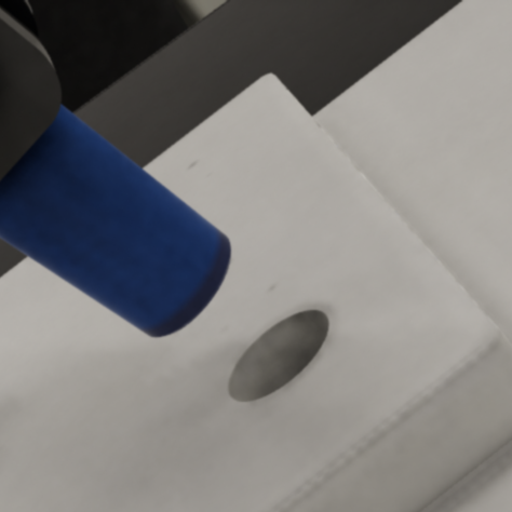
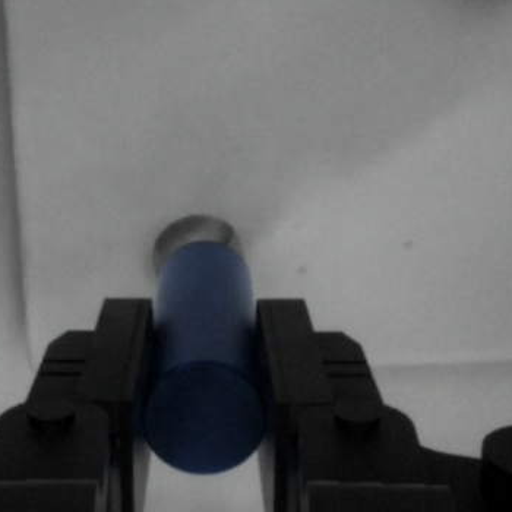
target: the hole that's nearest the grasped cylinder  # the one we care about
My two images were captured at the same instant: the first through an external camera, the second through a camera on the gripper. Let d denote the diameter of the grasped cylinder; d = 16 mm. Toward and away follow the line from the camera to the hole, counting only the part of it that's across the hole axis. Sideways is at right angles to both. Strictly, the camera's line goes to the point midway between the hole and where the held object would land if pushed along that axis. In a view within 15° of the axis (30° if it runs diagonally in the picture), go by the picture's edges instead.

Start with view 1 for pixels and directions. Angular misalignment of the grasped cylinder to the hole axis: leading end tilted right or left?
right

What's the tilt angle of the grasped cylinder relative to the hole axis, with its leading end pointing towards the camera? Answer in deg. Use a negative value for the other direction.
-4

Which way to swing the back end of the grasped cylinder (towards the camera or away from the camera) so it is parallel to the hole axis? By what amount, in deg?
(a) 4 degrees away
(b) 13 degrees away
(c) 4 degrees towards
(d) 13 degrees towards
a
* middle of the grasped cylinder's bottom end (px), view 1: (189, 286)
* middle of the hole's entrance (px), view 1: (277, 354)
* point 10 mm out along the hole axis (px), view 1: (224, 300)
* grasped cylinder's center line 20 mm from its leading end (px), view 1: (39, 178)
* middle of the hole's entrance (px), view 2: (198, 257)
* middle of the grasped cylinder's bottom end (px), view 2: (204, 284)
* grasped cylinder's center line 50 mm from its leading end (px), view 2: (204, 419)
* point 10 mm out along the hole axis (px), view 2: (203, 283)
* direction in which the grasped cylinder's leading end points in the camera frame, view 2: [0.01, -0.28, 0.96]
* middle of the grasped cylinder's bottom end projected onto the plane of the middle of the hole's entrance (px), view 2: (197, 247)
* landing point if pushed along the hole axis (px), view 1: (266, 363)
